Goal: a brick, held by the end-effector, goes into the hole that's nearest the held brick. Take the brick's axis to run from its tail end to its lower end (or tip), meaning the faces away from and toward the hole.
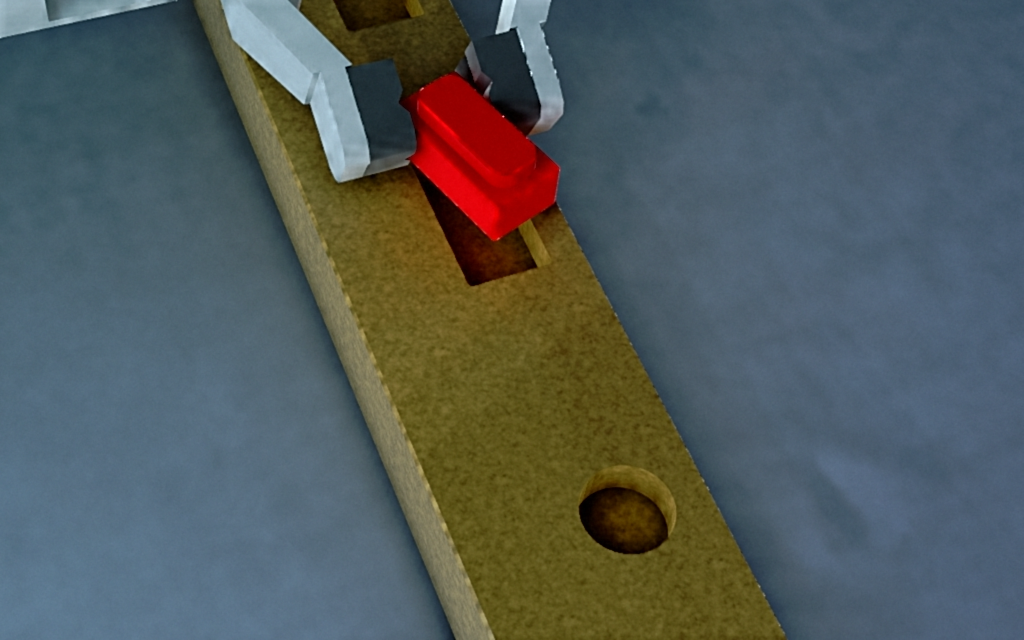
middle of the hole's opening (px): [479, 210]
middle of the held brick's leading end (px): [472, 170]
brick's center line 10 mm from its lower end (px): [475, 137]
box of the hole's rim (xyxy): [409, 139, 552, 287]
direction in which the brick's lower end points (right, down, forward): [-0.08, 0.56, 0.82]
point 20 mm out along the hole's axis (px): [487, 145]
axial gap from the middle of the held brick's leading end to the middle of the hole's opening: 8.2 mm
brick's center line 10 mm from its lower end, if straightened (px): [476, 137]
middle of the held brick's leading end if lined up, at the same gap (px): [482, 184]
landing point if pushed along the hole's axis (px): [469, 196]
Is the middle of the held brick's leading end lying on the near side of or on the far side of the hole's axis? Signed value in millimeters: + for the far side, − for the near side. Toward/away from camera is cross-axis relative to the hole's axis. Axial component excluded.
3.2
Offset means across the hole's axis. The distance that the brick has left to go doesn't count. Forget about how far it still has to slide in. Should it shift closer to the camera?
Yes
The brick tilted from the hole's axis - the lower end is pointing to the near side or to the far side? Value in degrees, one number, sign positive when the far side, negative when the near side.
-1
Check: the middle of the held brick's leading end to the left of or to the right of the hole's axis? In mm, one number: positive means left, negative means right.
2.3
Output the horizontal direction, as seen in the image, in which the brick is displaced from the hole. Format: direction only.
left
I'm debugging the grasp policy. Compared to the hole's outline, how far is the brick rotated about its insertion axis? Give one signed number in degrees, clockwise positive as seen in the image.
-19°
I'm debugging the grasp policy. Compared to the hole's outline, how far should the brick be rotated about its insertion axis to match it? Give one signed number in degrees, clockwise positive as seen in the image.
19°
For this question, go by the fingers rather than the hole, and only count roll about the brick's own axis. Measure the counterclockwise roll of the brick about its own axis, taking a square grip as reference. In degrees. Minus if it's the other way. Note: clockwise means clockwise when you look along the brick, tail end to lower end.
20
